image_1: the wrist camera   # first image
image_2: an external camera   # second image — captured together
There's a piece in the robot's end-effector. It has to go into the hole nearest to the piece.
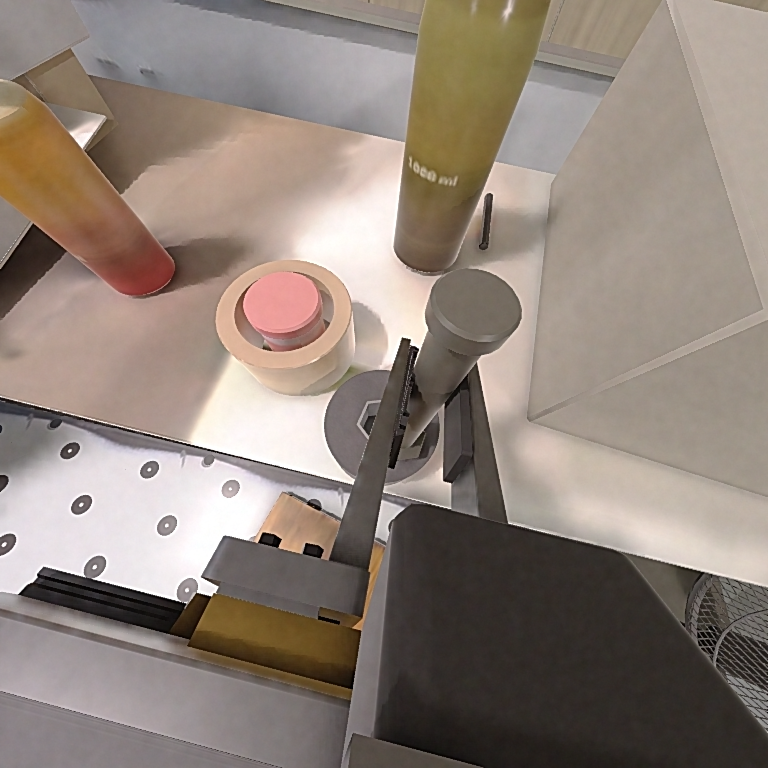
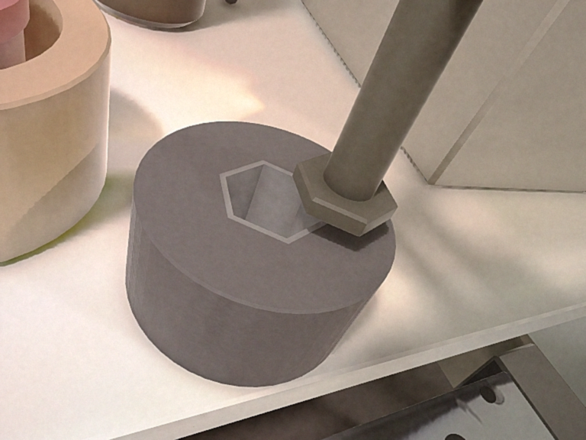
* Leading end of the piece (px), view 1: (401,438)
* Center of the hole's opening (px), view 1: (382,421)
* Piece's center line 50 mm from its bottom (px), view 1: (414,416)
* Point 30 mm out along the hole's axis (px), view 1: (385,408)
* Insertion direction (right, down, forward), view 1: [-0.07, 0.40, 0.91]
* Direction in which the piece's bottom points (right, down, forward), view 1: [-0.08, 0.42, 0.91]
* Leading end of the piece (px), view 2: (340,199)
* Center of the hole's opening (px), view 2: (274,198)
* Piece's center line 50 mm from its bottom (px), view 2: (416,49)
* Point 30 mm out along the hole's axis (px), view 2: (303,123)
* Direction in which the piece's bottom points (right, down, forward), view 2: [-0.31, 0.70, 0.64]
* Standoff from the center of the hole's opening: 10 mm
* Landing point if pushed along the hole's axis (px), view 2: (328,221)
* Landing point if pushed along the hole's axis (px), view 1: (399,441)
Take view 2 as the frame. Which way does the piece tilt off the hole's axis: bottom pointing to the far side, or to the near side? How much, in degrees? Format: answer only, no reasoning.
Near side, 1 degree
